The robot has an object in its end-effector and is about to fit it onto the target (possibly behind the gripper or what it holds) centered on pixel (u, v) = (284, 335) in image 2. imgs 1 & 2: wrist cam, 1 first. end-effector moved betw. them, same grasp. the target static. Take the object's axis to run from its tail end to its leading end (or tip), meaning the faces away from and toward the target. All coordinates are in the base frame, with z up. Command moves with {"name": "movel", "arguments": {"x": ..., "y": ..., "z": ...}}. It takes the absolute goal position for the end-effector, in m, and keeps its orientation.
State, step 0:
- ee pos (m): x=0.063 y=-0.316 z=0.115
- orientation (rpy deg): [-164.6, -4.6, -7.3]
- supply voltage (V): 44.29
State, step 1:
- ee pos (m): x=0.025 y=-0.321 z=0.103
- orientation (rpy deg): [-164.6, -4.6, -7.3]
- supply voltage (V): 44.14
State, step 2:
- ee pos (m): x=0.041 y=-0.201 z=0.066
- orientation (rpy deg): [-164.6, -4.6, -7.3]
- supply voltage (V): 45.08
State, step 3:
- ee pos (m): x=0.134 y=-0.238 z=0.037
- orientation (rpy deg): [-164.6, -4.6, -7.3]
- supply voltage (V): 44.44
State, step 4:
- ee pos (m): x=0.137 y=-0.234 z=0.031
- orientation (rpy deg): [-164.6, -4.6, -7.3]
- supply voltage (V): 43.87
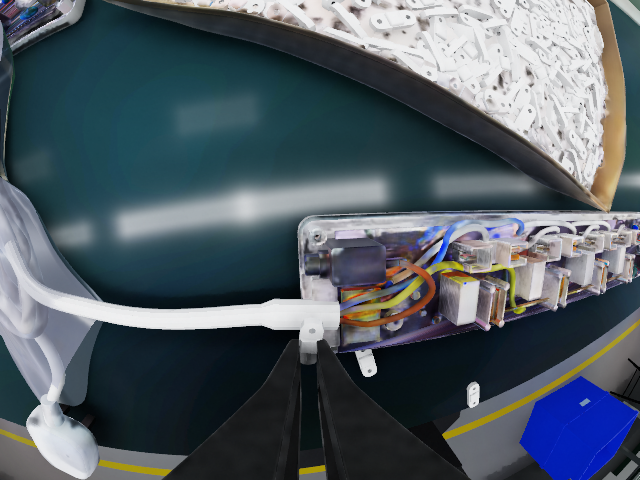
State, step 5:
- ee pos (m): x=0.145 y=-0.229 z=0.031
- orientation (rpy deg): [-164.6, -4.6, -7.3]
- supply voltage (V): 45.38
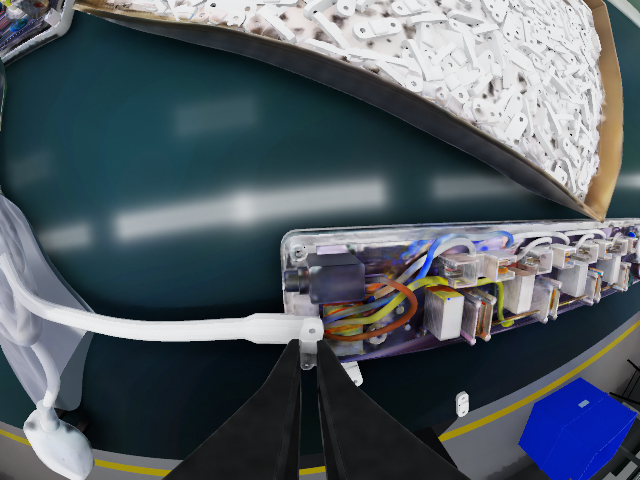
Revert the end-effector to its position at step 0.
{"name": "movel", "arguments": {"x": 0.063, "y": -0.316, "z": 0.115}}
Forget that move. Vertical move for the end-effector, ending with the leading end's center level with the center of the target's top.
{"name": "movel", "arguments": {"x": 0.145, "y": -0.229, "z": 0.026}}
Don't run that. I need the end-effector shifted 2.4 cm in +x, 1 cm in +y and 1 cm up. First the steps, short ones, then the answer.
Now at x=0.145 y=-0.229 z=0.031
Move by x=0.024 y=0.010 z=0.010
x: 0.145 + 0.024 = 0.169
y: -0.229 + 0.010 = -0.219
z: 0.031 + 0.010 = 0.041
Answer: {"name": "movel", "arguments": {"x": 0.169, "y": -0.219, "z": 0.041}}
